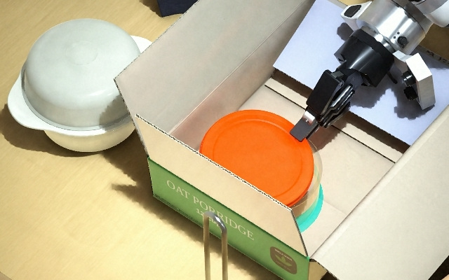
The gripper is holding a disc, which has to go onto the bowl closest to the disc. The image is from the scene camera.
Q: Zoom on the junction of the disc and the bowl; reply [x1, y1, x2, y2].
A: [160, 60, 370, 270]
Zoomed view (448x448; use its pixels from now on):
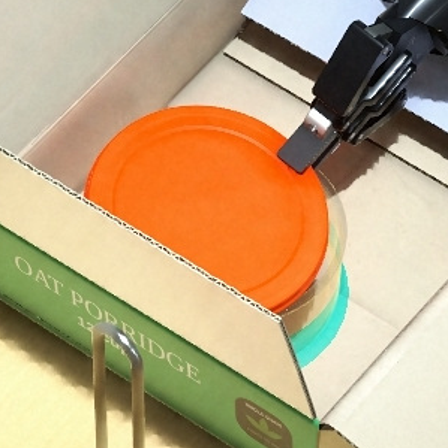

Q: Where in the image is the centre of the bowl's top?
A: (231, 226)

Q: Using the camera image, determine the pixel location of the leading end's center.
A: (206, 216)

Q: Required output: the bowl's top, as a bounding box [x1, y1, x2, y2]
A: [117, 136, 346, 321]

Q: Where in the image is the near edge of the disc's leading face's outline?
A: (203, 327)

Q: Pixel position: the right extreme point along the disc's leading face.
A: (328, 227)

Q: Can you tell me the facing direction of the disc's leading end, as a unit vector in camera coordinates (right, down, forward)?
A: [-0.16, 0.49, 0.86]

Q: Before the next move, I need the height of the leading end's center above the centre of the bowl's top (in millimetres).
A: 19.0 mm

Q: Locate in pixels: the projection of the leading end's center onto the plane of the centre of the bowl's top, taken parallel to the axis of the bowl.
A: (206, 234)

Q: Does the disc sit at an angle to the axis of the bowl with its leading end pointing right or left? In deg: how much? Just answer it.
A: Left, 10.2 degrees

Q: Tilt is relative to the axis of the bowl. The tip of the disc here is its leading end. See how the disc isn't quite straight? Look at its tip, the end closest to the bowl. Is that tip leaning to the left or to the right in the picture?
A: Left

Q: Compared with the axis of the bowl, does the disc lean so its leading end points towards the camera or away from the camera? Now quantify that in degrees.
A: Away, 7.3 degrees

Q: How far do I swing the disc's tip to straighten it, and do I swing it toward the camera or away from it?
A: 7.3°, toward the camera

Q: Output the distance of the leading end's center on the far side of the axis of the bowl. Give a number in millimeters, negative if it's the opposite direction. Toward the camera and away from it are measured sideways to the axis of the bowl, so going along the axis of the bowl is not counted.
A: -6.0
